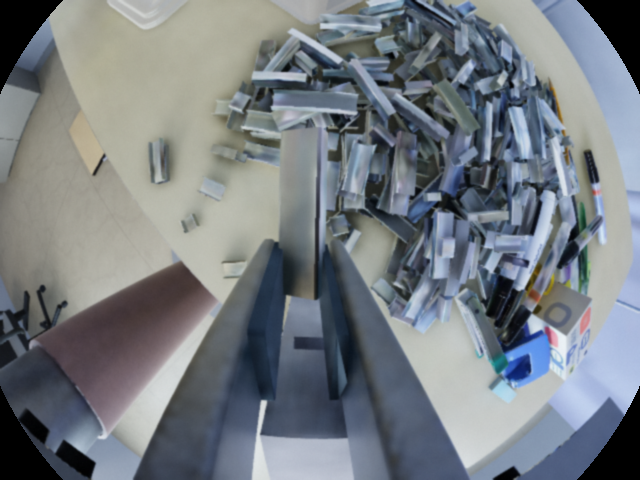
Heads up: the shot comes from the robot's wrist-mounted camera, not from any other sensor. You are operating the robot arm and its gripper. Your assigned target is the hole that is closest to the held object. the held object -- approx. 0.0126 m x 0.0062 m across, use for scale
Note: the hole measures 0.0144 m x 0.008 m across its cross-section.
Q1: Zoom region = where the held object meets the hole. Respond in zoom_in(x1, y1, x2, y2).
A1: zoom_in(140, 140, 400, 400)
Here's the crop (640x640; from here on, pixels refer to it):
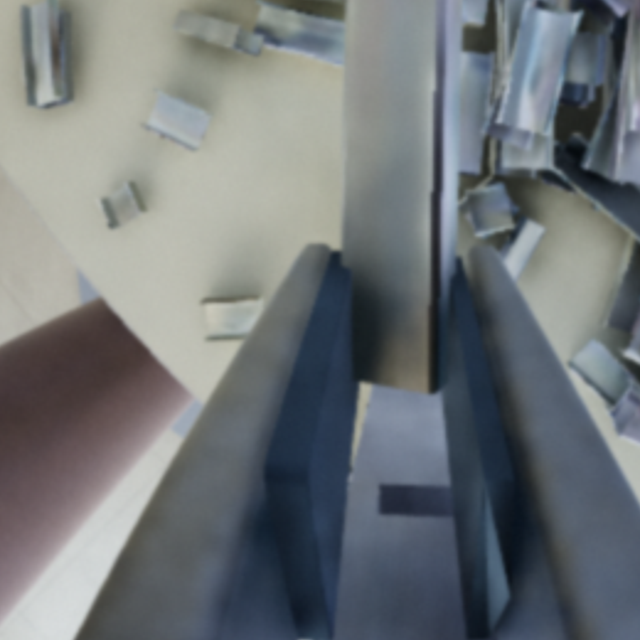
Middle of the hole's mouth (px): (429, 500)
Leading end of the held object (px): (396, 378)
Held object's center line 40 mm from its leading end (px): (401, 49)
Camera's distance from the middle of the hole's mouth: 8.6 cm
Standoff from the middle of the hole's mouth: 19 mm
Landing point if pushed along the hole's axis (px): (395, 505)
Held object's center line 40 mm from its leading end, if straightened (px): (407, 49)
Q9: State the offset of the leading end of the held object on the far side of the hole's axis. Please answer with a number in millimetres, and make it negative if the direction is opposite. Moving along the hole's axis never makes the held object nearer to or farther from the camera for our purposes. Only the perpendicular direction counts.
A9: -1
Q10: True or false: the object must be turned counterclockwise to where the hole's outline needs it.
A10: True
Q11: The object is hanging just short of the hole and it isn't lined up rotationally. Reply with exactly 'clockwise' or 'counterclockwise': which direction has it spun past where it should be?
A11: clockwise
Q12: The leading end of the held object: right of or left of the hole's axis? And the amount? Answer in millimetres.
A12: Left, 5 mm
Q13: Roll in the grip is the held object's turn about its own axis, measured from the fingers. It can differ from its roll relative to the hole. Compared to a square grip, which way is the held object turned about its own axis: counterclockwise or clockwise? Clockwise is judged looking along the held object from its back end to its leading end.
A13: Clockwise
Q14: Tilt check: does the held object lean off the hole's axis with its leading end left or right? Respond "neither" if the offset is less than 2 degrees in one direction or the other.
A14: neither
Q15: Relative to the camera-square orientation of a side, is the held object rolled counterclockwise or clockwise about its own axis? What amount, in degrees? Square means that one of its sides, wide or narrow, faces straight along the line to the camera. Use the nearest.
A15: Clockwise, 24 degrees
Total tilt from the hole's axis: 1 degree
